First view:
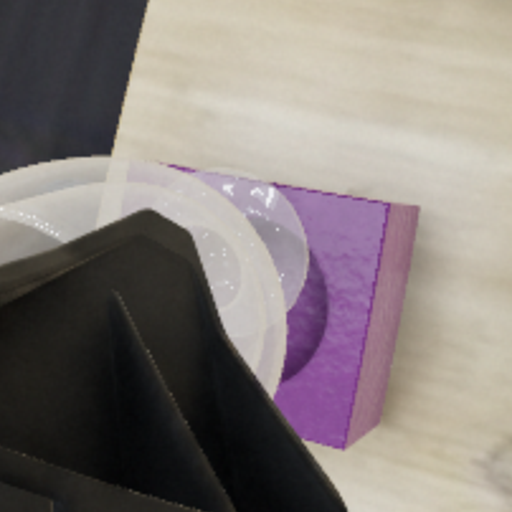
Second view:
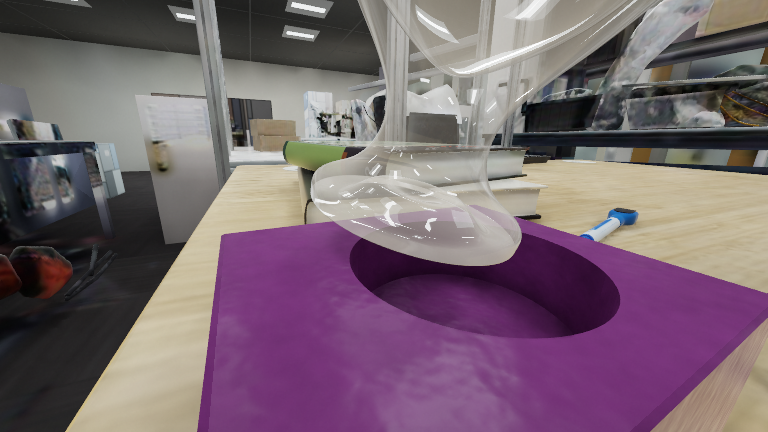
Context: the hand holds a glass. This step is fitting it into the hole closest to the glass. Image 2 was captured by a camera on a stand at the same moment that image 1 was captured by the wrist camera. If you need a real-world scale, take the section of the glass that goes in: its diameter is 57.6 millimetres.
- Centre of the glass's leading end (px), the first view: [225, 252]
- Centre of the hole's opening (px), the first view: [245, 303]
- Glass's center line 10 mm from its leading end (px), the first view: [215, 259]
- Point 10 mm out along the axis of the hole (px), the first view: [232, 305]
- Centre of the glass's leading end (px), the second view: [412, 209]
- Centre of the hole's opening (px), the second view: [468, 255]
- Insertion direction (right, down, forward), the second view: [-0.03, 0.96, 0.28]
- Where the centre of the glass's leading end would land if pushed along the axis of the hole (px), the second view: [410, 237]
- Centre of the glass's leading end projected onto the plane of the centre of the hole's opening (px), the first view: [236, 251]

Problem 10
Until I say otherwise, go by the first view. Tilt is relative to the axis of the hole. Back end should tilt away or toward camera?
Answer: away

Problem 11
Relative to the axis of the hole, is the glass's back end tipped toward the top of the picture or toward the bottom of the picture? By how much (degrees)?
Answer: 13° down
